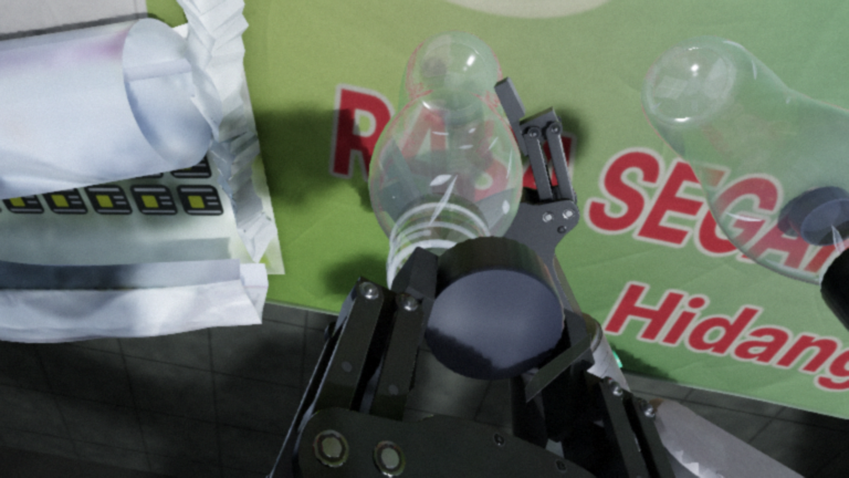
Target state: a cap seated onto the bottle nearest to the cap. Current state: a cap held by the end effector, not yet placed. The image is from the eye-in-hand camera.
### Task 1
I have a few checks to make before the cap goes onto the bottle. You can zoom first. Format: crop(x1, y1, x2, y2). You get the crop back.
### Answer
crop(300, 130, 640, 470)
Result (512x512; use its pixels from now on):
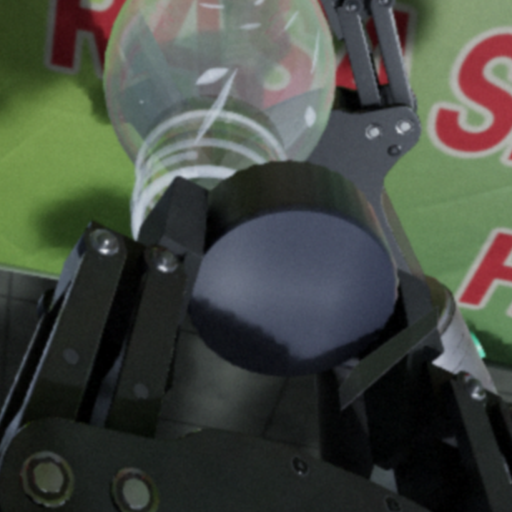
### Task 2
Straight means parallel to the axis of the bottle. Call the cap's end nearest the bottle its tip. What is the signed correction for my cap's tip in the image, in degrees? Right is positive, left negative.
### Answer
4°
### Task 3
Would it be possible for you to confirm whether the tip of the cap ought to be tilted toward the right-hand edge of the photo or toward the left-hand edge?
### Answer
It ought to be tilted toward the right-hand edge.
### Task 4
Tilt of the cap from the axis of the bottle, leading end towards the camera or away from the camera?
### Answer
Away
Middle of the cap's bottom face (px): (281,246)
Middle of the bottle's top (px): (206,232)
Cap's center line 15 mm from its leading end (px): (290,290)
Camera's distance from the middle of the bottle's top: 16.4 cm
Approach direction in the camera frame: [0.08, -0.58, 0.81]
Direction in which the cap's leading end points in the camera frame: [0.00, -0.45, 0.89]
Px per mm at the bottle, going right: 4.6
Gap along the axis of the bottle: 5.3 mm
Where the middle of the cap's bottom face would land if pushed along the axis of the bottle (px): (281,229)
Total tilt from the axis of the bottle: 10 degrees
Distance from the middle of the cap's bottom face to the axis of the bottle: 16.0 mm
